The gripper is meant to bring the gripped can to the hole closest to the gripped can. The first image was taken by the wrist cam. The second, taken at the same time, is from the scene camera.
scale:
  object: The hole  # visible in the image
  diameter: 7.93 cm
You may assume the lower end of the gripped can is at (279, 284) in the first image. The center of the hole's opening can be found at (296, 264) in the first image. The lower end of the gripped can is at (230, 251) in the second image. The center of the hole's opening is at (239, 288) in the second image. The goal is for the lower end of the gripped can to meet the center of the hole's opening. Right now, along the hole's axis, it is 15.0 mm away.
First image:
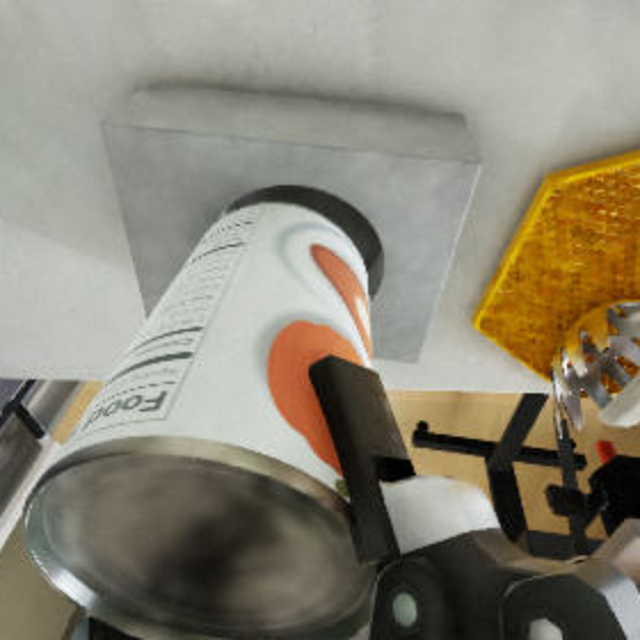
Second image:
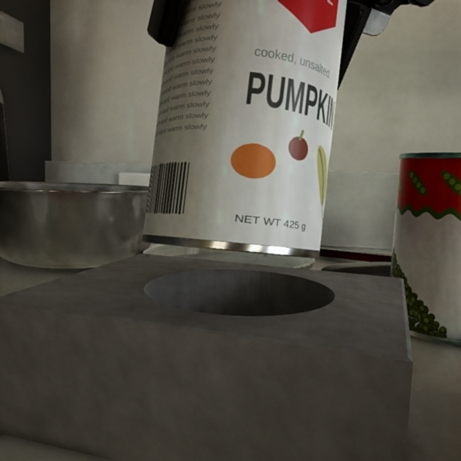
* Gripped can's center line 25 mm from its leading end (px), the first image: (270, 319)
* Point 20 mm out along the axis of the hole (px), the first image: (289, 295)
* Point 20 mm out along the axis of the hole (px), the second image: (241, 240)
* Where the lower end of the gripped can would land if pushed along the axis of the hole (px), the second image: (229, 286)
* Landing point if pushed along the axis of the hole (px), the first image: (285, 262)
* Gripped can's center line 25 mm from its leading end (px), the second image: (236, 191)
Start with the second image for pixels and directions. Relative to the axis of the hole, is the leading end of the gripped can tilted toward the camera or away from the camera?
Toward
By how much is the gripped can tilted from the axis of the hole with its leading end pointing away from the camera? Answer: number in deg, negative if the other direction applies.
-8.8
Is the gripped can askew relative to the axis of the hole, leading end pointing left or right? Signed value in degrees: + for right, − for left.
-4.0
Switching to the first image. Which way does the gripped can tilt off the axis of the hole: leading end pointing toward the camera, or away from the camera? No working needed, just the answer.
Away
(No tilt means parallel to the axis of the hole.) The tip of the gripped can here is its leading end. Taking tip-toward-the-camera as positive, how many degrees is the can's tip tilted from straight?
-9.6 degrees
